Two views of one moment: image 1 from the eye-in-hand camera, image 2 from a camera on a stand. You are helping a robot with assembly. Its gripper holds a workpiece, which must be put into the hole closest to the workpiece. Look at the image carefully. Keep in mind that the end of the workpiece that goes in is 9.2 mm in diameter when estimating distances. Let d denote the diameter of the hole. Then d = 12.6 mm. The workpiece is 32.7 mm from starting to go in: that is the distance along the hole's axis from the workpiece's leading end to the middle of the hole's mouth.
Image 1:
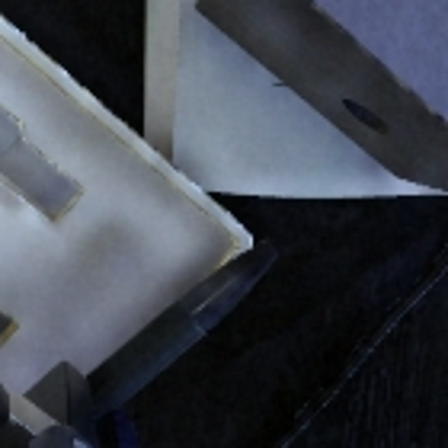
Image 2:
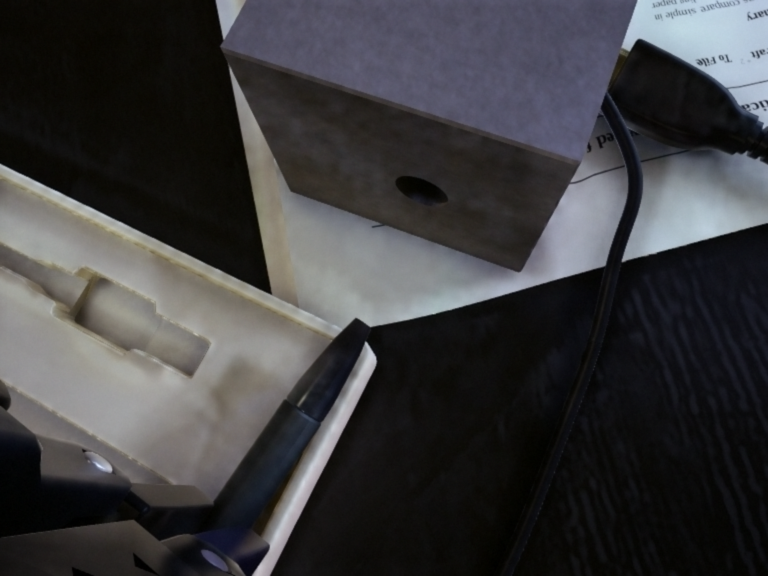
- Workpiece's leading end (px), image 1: (273,246)
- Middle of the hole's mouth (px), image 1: (367,117)
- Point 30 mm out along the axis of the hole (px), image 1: (280,234)
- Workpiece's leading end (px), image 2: (363,322)
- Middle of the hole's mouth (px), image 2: (421,191)
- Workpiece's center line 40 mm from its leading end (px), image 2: (249,489)
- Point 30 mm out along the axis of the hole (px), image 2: (370,313)
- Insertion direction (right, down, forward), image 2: [0.38, -0.90, 0.24]
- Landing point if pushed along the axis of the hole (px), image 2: (420,188)
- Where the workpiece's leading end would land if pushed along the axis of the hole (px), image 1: (369,117)
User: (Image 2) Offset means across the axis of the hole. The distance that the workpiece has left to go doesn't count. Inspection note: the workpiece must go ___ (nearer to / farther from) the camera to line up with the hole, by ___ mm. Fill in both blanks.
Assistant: Farther from, 2 mm
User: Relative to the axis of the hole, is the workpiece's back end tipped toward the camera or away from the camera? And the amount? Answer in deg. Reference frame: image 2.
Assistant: Away, 6 degrees
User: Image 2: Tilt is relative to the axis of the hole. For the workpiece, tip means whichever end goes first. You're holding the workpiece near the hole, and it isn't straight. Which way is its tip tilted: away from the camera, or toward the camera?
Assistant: toward
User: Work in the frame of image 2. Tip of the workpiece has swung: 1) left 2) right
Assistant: 2
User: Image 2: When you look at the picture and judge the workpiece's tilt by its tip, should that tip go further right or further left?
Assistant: The tip should go further left.
